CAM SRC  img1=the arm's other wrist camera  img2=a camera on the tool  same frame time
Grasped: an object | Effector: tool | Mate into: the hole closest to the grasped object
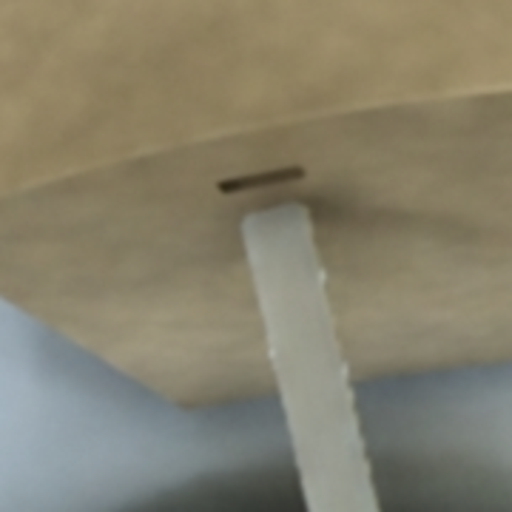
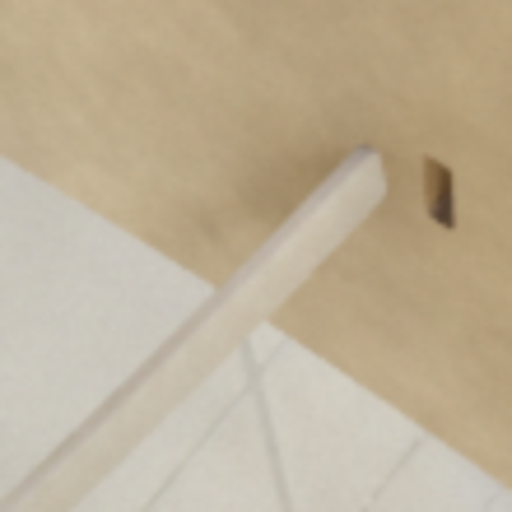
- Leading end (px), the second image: (375, 166)
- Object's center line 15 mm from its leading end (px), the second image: (216, 329)
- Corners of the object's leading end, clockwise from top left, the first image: (238, 217), (304, 199), (307, 203), (242, 221)
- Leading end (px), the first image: (273, 210)
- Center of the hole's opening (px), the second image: (438, 193)
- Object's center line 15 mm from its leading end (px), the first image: (313, 386)
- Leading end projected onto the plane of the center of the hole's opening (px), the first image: (272, 202)
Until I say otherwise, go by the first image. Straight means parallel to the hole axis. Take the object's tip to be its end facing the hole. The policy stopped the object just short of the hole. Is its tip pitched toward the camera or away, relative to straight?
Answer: Its tip is pitched toward the camera.
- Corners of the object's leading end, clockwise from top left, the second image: (362, 137), (377, 147), (388, 195), (374, 184)
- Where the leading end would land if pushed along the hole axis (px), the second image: (382, 158)
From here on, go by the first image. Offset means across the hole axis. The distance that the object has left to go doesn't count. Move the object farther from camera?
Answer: No
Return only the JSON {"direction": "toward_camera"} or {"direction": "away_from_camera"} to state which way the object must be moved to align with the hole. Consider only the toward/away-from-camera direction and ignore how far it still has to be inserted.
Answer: {"direction": "toward_camera"}
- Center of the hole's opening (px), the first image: (261, 179)
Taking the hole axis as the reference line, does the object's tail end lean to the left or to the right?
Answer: Right
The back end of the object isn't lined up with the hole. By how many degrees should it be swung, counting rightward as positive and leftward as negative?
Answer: -6°
